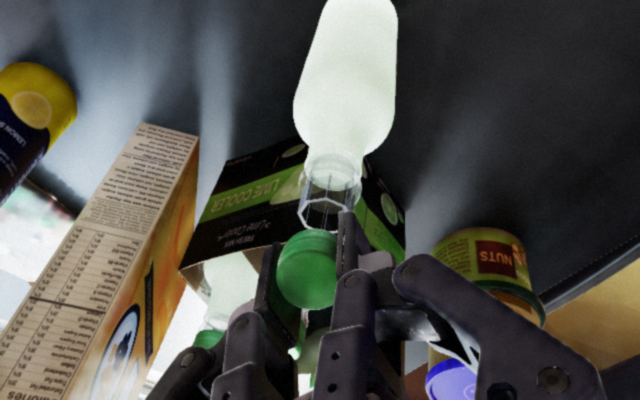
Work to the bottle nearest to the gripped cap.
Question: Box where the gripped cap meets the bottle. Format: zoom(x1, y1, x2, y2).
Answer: zoom(220, 160, 370, 310)
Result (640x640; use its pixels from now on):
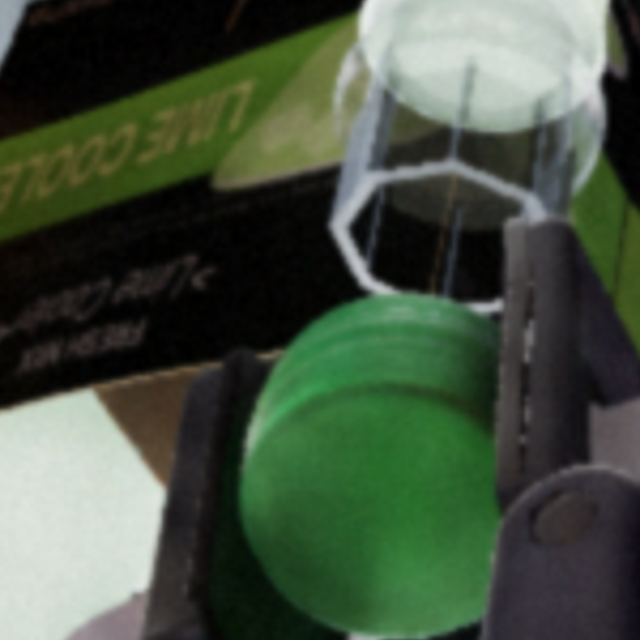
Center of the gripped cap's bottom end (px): (409, 419)
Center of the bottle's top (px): (445, 242)
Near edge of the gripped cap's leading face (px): (433, 287)
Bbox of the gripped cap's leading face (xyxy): [265, 288, 554, 545]
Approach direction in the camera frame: [0.14, -0.71, 0.69]
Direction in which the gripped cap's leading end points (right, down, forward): [0.08, -0.32, 0.94]
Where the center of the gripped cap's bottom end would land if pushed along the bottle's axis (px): (430, 304)
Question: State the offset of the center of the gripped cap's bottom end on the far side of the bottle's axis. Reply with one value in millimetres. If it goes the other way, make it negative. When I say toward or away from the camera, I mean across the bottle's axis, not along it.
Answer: 8.9
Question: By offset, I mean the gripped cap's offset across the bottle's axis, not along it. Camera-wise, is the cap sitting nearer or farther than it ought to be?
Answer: farther
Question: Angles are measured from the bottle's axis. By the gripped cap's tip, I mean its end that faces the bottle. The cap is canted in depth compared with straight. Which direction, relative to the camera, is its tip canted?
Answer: Away from the camera
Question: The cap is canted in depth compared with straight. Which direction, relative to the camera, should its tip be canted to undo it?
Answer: Toward the camera
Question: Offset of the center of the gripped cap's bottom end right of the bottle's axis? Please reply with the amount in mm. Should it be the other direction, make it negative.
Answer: -0.4
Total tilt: 27 degrees
